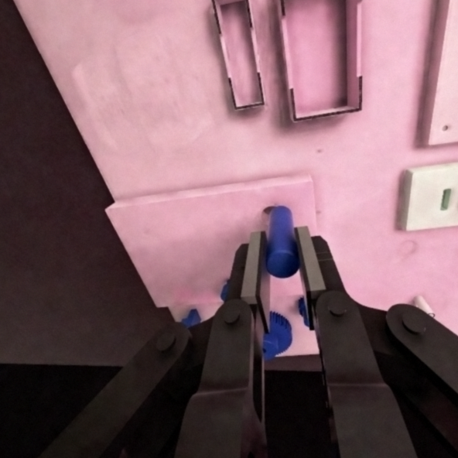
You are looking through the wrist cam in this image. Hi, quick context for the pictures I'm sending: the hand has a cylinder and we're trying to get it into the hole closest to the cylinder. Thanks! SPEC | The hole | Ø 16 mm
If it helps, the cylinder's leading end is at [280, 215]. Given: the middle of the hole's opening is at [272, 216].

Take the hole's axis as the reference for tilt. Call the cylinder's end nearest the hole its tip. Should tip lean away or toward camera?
toward

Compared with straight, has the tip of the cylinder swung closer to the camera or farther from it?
farther

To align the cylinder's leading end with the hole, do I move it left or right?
left

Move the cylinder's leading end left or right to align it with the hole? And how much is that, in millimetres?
5.8 mm left

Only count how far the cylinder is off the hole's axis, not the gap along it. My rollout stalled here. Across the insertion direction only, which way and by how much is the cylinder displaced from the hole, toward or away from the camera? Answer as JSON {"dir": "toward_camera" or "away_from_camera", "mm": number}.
{"dir": "toward_camera", "mm": 4.9}

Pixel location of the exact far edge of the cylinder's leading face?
[281, 226]

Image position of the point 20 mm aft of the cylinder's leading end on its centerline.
[281, 231]

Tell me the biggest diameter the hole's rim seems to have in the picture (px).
23

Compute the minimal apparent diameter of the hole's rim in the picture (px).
19

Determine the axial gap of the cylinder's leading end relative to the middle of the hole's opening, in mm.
7.4

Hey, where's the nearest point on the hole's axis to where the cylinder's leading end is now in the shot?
[272, 222]

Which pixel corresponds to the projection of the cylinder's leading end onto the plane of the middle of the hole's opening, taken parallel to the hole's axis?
[280, 210]

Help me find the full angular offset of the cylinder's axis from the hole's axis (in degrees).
5
